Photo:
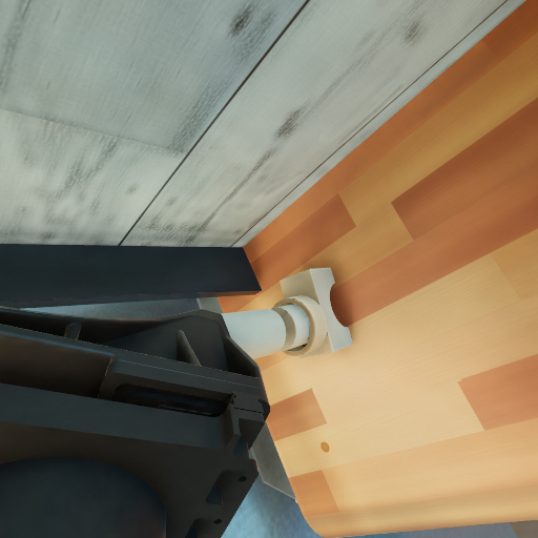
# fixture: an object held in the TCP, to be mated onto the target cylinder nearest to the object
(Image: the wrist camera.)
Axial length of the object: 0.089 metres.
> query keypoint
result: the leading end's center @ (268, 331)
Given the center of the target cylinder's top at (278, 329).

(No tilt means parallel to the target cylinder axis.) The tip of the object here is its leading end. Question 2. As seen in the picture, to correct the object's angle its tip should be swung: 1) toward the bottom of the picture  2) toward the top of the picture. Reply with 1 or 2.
2
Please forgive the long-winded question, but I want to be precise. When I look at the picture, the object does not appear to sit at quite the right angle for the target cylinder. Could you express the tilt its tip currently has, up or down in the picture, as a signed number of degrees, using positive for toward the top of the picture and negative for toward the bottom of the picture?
-3°
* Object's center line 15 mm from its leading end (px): (252, 334)
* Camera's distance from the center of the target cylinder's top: 24.6 cm
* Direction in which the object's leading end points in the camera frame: [0.65, 0.01, 0.76]
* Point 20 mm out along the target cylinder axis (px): (258, 334)
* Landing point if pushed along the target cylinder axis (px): (277, 329)
